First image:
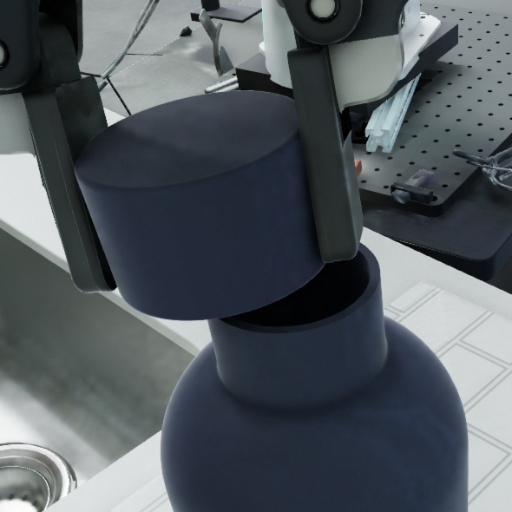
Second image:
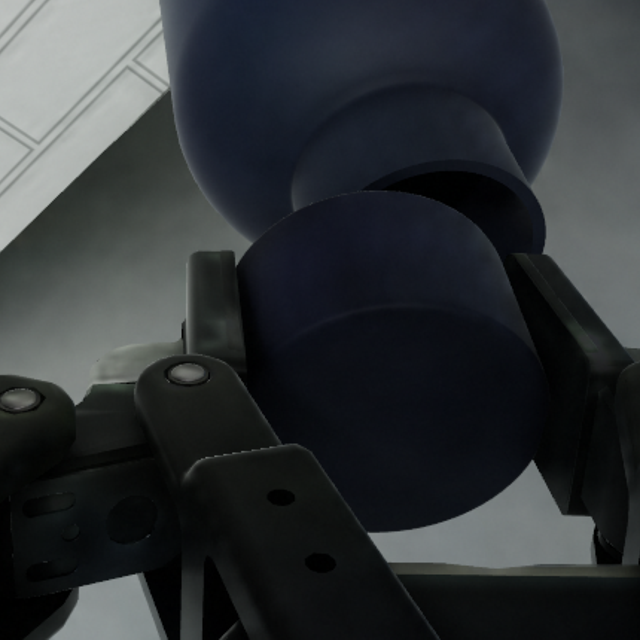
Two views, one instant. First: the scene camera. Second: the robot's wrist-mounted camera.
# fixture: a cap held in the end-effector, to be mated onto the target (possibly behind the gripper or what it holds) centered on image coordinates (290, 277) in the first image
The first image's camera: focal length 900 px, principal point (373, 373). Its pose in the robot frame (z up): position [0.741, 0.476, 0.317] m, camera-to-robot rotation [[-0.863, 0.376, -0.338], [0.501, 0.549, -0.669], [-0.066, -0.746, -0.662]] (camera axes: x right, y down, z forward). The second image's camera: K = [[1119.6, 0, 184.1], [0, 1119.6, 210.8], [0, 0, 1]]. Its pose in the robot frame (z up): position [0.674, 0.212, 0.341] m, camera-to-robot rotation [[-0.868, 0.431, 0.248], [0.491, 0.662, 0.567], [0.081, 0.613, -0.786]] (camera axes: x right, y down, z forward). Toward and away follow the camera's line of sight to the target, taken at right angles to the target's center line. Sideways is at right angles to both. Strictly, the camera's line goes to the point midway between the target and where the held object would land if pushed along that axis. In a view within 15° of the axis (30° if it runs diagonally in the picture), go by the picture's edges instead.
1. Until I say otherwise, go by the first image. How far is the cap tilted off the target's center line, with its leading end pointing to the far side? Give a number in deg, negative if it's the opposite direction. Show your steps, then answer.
If it were straight, the cap would be seen about 57° from end-on
It's seen about 62° from end-on
Its back end leans 62 - 57 = 5° to the far side, so its leading end points to the near side
Answer: -5

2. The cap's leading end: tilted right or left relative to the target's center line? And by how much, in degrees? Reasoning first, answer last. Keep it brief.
Leading end at (226, 260)
20 mm back along its center line: (200, 167)
If it were straight, that would be at (207, 169)
The difference has a component of 7.3 px left
At about 5.54 px/mm, that's 7.3 / 5.54 = 1.3 mm
Its back end leans asin(1.3 / 20) = 4° that way, so its leading end points right
Answer: 4° right

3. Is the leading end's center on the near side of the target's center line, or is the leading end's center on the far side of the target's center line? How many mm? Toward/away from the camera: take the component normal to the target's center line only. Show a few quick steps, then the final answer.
The first image: leading end at (226, 260), target at (290, 277)
The second image: leading end at (363, 305), target at (429, 256)
Let g be the gap along the axis, d the offset away from the first image's camera, and s the offset to the right in the first image
s ≈ -11.9 mm
In the first image it looks 5.0 mm out along the axis: 0.82 g + 0.57 d + 0.02 s = 5.0
In the second image it looks 3.5 mm out along the axis: 0.69 g - 0.71 d + 0.16 s = 3.5
Solving: g = 7.0 mm, d = -0.8 mm
Answer: 0.8 mm to the near side
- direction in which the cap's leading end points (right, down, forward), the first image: [0.15, 0.78, 0.60]
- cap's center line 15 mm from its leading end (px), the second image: (377, 372)
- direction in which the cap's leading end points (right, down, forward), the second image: [0.00, -0.56, 0.83]
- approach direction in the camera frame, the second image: [-0.08, -0.61, 0.79]
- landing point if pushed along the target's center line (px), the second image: (354, 274)
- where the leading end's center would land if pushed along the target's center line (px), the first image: (232, 289)

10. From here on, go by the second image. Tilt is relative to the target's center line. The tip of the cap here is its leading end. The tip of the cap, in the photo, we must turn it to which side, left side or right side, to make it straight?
left

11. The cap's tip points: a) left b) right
b

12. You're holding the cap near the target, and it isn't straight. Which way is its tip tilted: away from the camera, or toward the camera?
away

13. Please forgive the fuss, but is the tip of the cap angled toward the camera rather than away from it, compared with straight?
No
